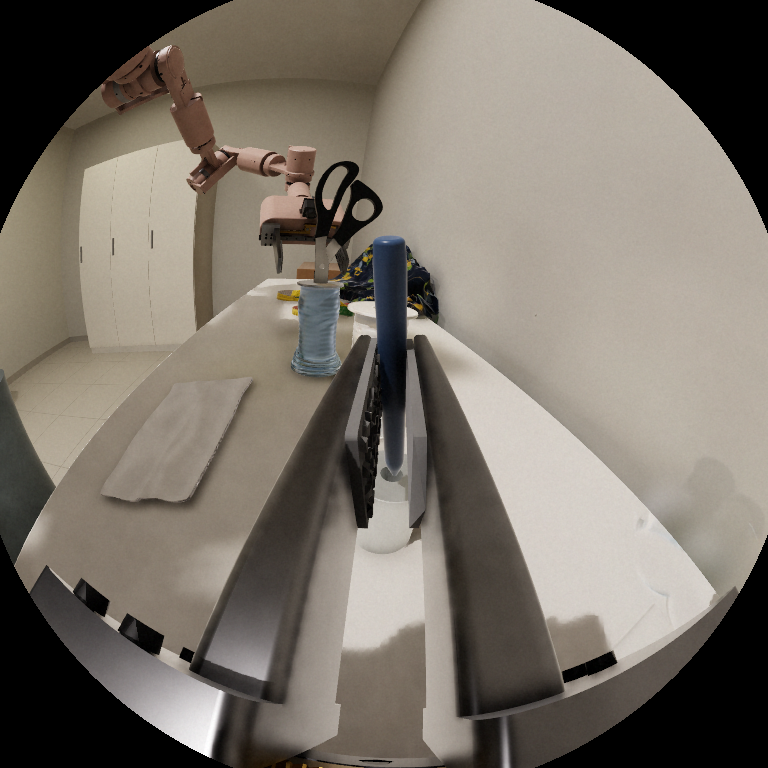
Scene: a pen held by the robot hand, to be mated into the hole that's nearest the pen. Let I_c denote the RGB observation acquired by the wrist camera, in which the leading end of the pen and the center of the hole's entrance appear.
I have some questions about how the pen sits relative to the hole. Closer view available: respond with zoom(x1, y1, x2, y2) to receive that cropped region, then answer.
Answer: zoom(350, 380, 480, 510)
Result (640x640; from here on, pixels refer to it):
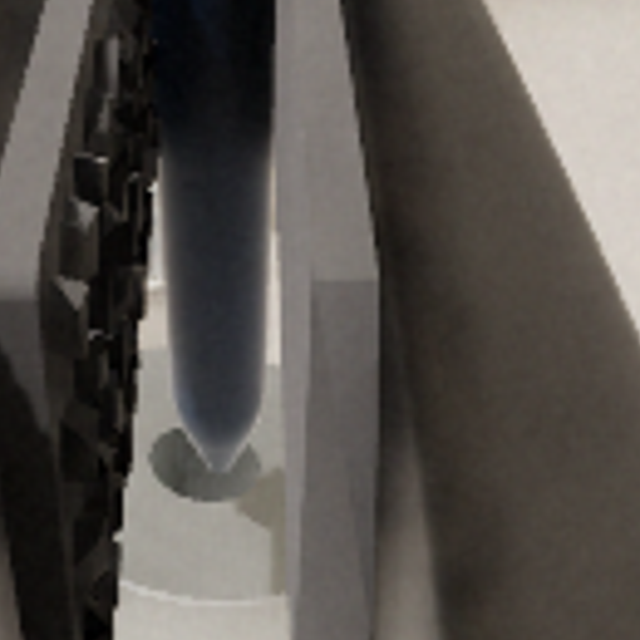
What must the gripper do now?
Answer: Tilt the pen's top 6 degrees right and 16 degrees farther from the camera, pivoting on its bottom. Move the pen 2 mm left and 8 mm farther from the camera. Then slide it straight in.
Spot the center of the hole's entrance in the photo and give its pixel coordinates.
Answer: (205, 462)
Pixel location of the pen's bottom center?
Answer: (219, 470)
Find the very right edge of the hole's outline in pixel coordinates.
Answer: (260, 472)
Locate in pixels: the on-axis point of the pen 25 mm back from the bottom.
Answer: (216, 309)
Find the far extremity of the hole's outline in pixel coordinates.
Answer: (212, 425)
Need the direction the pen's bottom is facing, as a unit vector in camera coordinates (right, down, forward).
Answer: [0.04, 0.75, 0.66]
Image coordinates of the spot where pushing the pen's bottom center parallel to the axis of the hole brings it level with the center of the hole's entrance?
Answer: (208, 523)
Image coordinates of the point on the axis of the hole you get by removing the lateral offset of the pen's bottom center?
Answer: (215, 409)
